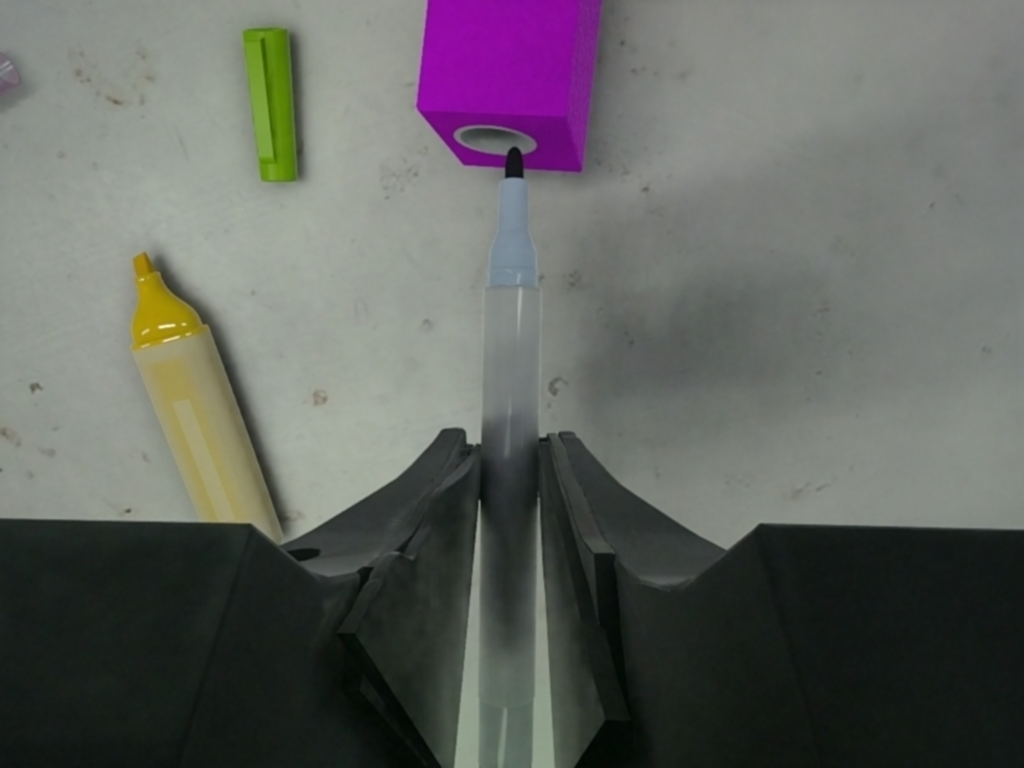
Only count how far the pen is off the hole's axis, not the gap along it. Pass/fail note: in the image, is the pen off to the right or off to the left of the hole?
Off to the right
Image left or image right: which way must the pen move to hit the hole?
Image left
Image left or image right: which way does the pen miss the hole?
Image right
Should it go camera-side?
No.
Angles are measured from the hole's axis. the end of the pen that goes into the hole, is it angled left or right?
left
